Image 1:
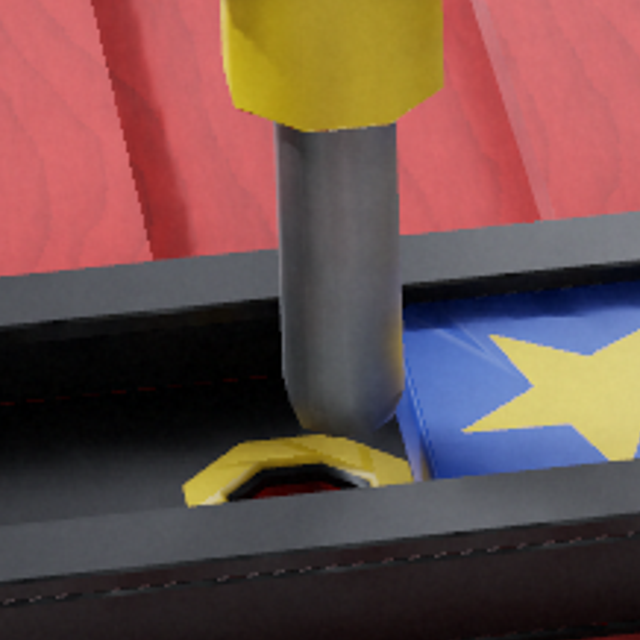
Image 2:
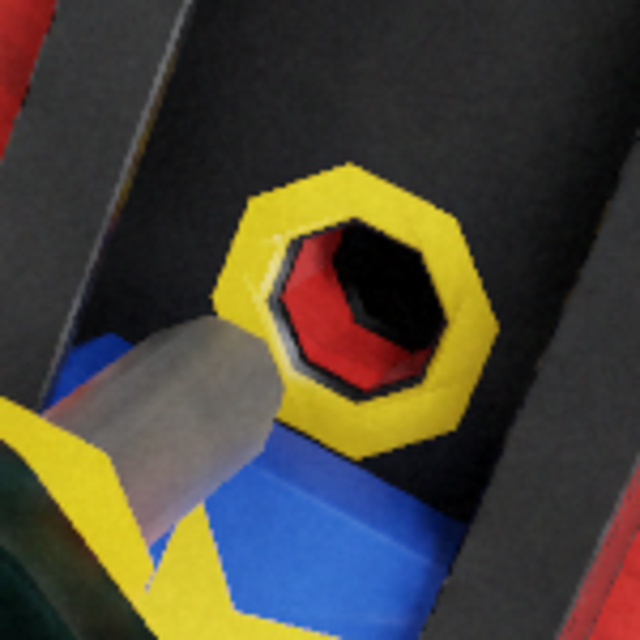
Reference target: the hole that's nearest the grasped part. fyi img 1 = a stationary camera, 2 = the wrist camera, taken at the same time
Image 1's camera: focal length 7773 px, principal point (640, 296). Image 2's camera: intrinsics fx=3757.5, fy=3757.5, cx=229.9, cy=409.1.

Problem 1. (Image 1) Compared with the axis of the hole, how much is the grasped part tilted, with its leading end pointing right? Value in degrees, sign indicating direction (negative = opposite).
0

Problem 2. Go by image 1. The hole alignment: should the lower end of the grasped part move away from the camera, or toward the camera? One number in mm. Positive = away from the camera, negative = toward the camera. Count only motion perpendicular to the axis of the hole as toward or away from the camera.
+3
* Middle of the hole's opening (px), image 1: (301, 499)
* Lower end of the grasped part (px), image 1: (344, 415)
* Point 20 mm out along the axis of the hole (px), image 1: (293, 284)
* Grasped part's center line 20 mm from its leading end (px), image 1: (337, 193)
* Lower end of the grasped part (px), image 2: (227, 376)
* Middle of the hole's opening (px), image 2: (353, 313)
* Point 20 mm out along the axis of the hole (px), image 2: (223, 408)
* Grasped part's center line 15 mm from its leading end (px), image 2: (126, 456)
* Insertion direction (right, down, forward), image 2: [0.41, -0.30, 0.86]
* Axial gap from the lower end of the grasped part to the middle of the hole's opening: 10 mm
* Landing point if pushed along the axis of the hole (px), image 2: (289, 332)
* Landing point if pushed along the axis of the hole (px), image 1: (348, 518)

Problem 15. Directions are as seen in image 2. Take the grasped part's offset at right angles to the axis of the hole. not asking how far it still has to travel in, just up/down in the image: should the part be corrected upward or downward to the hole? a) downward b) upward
b

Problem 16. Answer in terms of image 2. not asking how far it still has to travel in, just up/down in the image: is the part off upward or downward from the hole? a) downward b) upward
a
